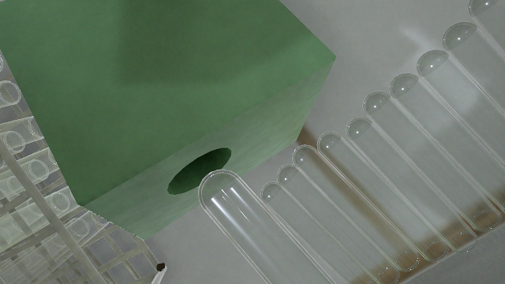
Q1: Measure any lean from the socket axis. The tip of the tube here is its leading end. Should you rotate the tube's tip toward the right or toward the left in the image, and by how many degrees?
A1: Toward the right, 7°

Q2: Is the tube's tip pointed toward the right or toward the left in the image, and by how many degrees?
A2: Toward the left, 7°

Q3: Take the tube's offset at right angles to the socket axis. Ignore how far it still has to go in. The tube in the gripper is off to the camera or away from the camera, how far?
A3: Away from the camera, 2.5 mm.

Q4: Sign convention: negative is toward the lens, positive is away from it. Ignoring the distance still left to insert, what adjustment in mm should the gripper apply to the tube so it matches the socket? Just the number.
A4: -2.5

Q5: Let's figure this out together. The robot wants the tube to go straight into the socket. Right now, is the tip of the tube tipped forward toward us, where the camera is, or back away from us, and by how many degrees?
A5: Forward toward us, 7 degrees.

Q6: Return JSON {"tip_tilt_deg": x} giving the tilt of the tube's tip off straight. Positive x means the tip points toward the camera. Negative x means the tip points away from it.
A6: {"tip_tilt_deg": 7}

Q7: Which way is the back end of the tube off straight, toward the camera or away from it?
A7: Away from the camera, by 7°.
